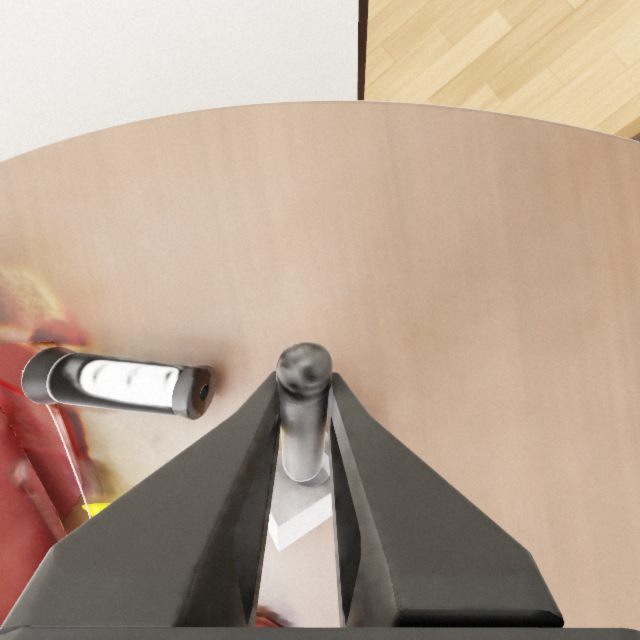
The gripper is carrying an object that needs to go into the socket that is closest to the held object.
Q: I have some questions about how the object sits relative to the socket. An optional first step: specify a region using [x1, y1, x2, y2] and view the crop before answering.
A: [190, 360, 380, 550]
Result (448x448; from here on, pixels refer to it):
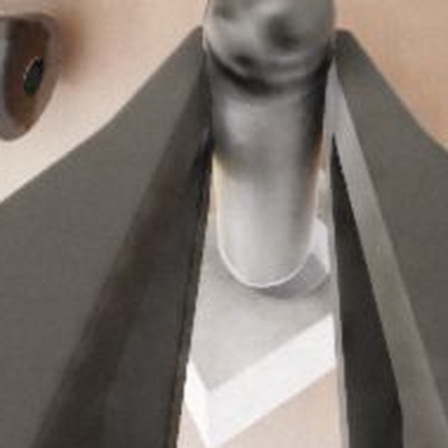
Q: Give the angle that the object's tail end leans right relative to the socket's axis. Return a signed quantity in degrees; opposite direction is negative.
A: -0.6
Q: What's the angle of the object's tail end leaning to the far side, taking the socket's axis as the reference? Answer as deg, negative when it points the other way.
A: -1.0
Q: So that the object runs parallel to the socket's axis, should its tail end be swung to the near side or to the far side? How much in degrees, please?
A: 1.0 degrees to the far side
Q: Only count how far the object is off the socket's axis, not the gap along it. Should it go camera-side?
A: No.
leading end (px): (264, 250)
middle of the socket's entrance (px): (284, 251)
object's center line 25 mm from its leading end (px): (265, 160)
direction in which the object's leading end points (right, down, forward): [-0.03, 0.81, 0.58]
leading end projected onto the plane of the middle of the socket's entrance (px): (264, 258)
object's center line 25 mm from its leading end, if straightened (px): (267, 157)
